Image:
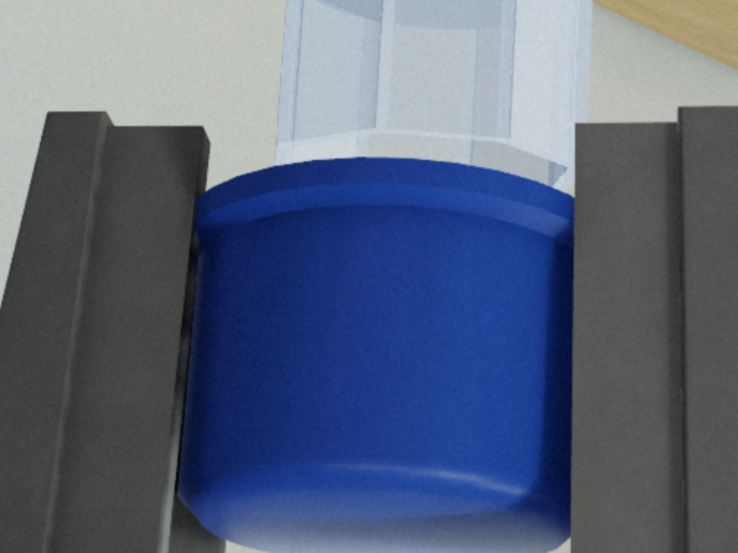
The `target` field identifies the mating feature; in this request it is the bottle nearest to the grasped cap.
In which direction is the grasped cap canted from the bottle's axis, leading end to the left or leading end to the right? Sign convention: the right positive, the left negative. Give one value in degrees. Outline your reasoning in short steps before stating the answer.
Leading end at (397, 243)
20 mm back along its center line: (385, 492)
If it were straight, that would be at (382, 498)
The difference has a component of 3.3 px to the right
At about 13.21 px/mm, that's 3.3 / 13.21 = 0.2 mm
Its tail end leans asin(0.2 / 20) = 1° that way, so its leading end points to the left
So: -1
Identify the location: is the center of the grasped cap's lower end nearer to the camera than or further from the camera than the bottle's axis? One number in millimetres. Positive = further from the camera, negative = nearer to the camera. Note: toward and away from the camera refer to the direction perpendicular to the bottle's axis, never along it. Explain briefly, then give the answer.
Leading end at (397, 243), bottle at (424, 170)
Gap along the axis ≈ 8.9 mm
Pushed straight on, it lands at (404, 134)
Its miss has a component of 34.9 px nearer to the camera
Scale that way ≈ 2.92 px/mm
Offset = 34.9 / 2.92 = 12.0 mm
So: -12.0
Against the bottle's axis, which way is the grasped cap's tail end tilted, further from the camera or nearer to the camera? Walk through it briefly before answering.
If it were straight, the grasped cap would be seen about 79° from end-on
It's seen about 69° from end-on
Its tail end leans 79 - 69 = 10° nearer to the camera, so its leading end points further from the camera
So: nearer
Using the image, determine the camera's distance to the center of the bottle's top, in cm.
15.5 cm
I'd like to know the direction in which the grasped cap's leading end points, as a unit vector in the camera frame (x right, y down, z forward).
[0.04, -0.93, 0.36]
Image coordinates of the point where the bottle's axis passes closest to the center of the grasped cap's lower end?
(418, 271)
